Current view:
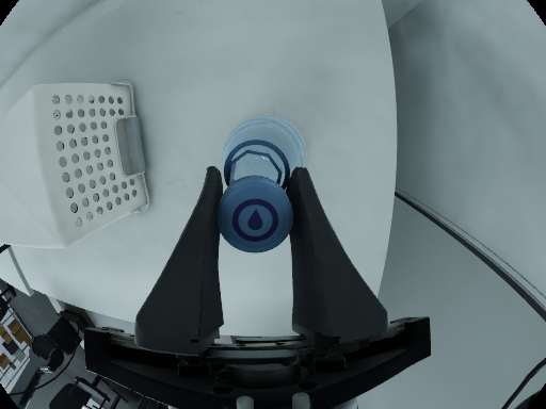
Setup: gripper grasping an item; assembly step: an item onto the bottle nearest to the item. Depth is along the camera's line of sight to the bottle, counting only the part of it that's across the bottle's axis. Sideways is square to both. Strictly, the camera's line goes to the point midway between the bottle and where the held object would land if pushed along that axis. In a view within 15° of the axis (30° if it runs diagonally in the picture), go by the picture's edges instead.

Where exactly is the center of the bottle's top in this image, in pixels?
(253, 177)

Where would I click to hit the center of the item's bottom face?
(254, 209)

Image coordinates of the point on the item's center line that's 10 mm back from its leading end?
(255, 217)

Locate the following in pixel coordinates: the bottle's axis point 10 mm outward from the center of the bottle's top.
(250, 183)

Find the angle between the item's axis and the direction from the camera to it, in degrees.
20

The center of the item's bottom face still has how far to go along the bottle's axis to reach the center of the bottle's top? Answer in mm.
Unclear from nearly end-on: about 0 to 5 mm. A side view would settle it.

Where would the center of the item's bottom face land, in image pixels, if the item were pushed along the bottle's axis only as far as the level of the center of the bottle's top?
(255, 207)

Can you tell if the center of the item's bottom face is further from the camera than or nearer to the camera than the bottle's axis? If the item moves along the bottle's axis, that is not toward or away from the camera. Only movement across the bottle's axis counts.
Further

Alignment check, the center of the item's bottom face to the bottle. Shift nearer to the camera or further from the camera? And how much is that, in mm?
12.5 mm nearer

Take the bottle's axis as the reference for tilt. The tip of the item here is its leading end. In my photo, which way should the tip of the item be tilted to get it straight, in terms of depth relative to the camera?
Toward the camera

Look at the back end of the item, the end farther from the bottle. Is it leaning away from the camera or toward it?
Toward it
